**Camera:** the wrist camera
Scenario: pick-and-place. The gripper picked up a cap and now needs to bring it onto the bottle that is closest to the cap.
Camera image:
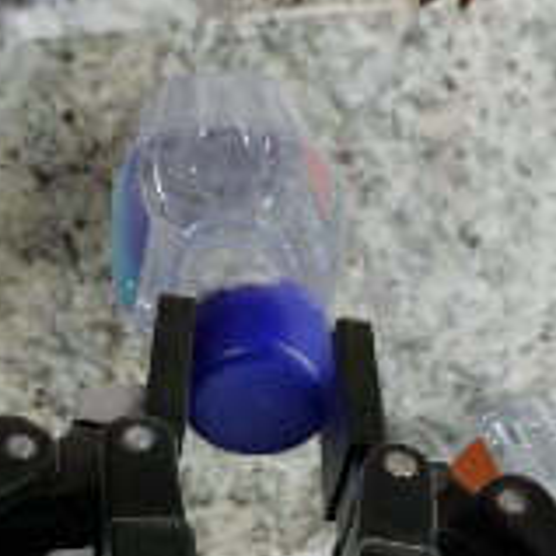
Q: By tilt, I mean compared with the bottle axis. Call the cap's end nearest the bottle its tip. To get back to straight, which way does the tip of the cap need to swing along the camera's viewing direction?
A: Away from the camera
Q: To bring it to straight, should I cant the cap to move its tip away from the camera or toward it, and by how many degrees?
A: Tip away from the camera, 15°
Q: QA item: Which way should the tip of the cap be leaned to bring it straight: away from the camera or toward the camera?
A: The tip should be leaned 15° away from the camera.
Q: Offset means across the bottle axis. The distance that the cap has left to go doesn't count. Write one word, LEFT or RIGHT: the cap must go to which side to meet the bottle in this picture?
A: LEFT
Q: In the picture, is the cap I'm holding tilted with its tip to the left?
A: No
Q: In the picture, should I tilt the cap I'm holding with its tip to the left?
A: Yes
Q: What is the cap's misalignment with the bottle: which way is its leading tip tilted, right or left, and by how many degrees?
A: Right, 4 degrees
